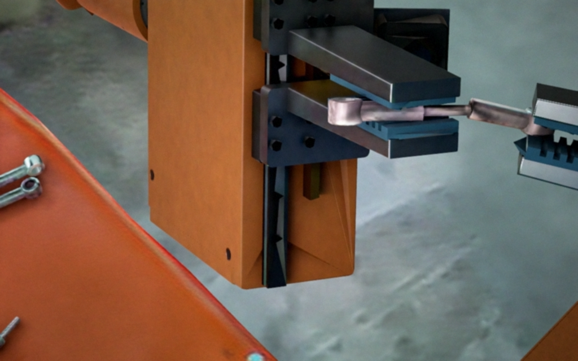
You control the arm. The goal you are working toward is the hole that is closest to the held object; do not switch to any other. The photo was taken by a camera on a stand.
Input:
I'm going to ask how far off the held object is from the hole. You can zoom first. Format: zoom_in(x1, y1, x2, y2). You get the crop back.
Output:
zoom_in(380, 30, 520, 170)
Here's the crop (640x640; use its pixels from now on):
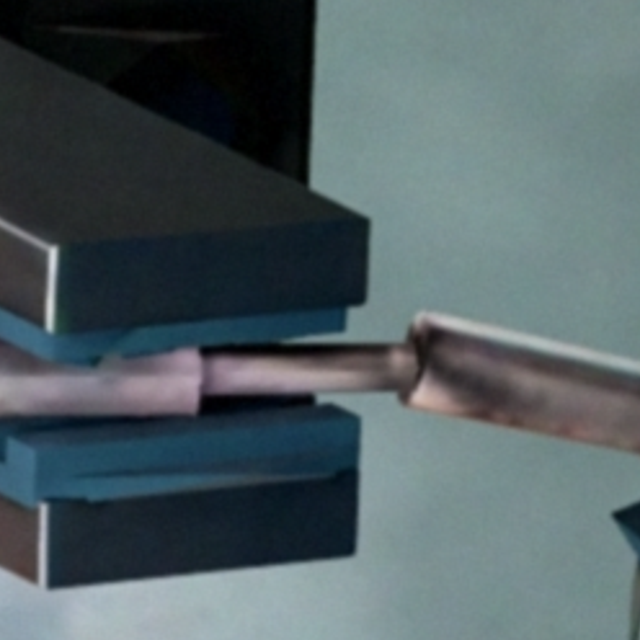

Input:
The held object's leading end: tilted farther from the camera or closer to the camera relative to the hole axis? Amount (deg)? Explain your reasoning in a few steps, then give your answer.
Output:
If it were straight, the held object would be seen about 77° from end-on
It's seen about 80° from end-on
Its back end leans 80 - 77 = 3° farther from the camera, so its leading end points closer to the camera
Answer: Closer, 3 degrees

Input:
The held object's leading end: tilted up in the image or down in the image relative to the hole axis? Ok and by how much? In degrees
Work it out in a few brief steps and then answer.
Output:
Leading end at (417, 367)
20 mm back along its center line: (114, 369)
If it were straight, that would be at (122, 312)
The difference has a component of 57.7 px down in the image
At about 15.35 px/mm, that's 57.7 / 15.35 = 3.8 mm
Its back end leans asin(3.8 / 20) = 11° that way, so its leading end points up in the image
Answer: Up, 11 degrees

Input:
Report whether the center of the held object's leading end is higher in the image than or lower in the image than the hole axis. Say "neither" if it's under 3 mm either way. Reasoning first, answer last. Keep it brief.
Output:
Leading end at (417, 367), hole at (415, 358)
Gap along the axis ≈ 0.6 mm
Pushed straight in, it lands at (426, 368)
Its miss has a component of 8.4 px down in the image
Scale that way ≈ 15.25 px/mm
Offset = 8.4 / 15.25 = 0.6 mm
Answer: neither

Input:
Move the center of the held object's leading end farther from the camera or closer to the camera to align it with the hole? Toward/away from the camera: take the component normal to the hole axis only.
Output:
Farther

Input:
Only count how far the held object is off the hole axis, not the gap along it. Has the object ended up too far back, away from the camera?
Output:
No
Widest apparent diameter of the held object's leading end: 48 px
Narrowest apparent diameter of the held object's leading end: 9 px
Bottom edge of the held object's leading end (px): (417, 391)
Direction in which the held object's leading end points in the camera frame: [1.00, -0.01, 0.08]
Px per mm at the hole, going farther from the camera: 3.5
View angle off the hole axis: 77 degrees
